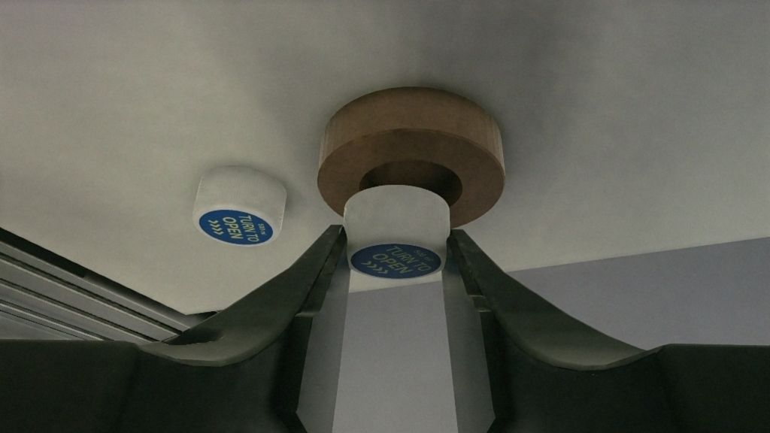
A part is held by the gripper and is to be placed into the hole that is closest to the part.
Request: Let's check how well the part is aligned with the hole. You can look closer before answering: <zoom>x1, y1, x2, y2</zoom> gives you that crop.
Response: <zoom>230, 70, 500, 340</zoom>
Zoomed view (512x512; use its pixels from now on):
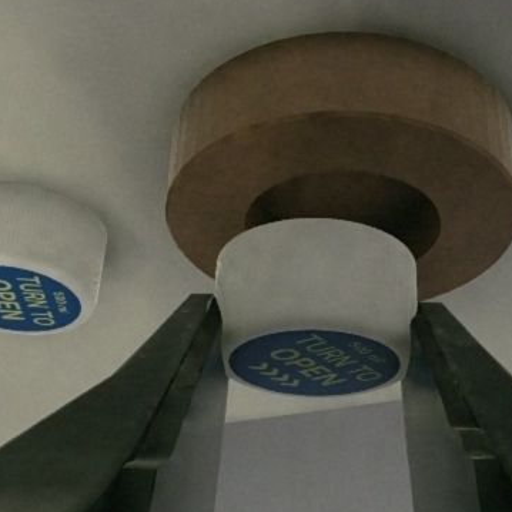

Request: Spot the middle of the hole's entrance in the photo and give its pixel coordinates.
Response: (342, 229)

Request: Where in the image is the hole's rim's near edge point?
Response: (343, 170)

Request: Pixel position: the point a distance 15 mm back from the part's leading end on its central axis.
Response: (314, 359)

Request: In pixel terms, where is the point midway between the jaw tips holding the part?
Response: (314, 290)

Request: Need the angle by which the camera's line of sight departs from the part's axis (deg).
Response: 62°

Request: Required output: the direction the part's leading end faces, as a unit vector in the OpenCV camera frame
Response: [0.03, -0.89, 0.46]

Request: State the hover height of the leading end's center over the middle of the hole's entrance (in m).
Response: 0.0088 m

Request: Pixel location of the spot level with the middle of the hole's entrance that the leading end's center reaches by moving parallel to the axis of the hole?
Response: (316, 220)

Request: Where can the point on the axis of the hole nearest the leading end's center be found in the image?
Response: (341, 276)

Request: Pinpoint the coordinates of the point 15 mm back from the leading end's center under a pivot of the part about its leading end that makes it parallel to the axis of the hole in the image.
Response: (314, 357)

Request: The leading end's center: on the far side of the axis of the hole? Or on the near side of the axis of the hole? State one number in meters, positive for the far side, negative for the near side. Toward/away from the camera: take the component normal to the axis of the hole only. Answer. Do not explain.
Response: -0.0023

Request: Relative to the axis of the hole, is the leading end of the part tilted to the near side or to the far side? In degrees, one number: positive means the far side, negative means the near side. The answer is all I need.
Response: -3

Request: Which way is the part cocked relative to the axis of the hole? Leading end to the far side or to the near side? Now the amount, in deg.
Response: near side, 3°

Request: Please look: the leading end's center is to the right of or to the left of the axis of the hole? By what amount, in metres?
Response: left, 0.0040 m
